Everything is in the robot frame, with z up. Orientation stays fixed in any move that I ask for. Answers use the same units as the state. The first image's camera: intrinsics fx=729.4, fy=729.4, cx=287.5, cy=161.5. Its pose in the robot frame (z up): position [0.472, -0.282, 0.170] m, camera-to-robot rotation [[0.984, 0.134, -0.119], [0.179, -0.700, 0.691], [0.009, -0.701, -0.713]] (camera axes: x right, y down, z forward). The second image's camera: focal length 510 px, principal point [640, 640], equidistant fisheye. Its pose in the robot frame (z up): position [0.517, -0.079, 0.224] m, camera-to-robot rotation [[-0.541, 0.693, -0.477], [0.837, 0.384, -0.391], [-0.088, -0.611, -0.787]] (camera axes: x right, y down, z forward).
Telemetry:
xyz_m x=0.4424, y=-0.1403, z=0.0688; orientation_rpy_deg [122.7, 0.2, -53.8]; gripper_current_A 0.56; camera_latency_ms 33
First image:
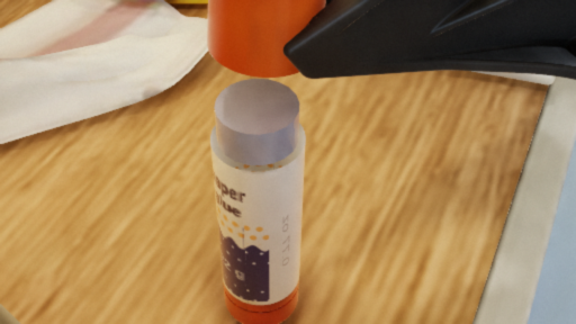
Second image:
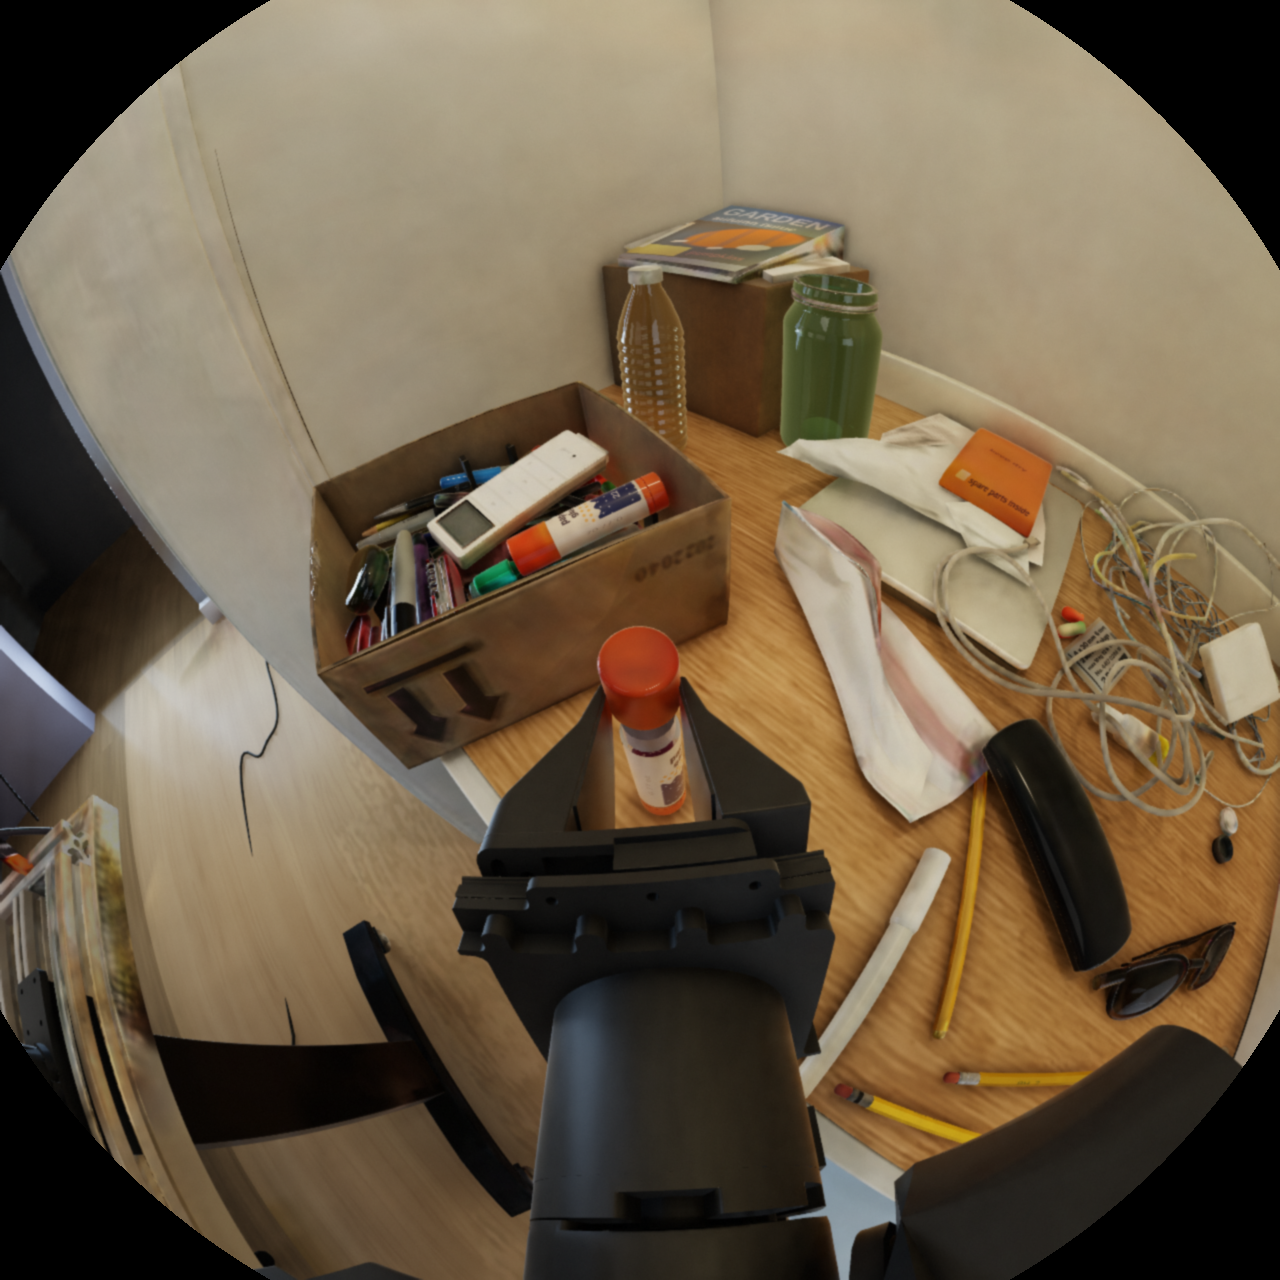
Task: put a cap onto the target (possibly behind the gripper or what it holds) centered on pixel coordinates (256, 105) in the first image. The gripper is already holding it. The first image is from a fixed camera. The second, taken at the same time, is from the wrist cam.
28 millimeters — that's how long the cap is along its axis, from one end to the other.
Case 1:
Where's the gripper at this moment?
x=0.4424, y=-0.1403, z=0.0688
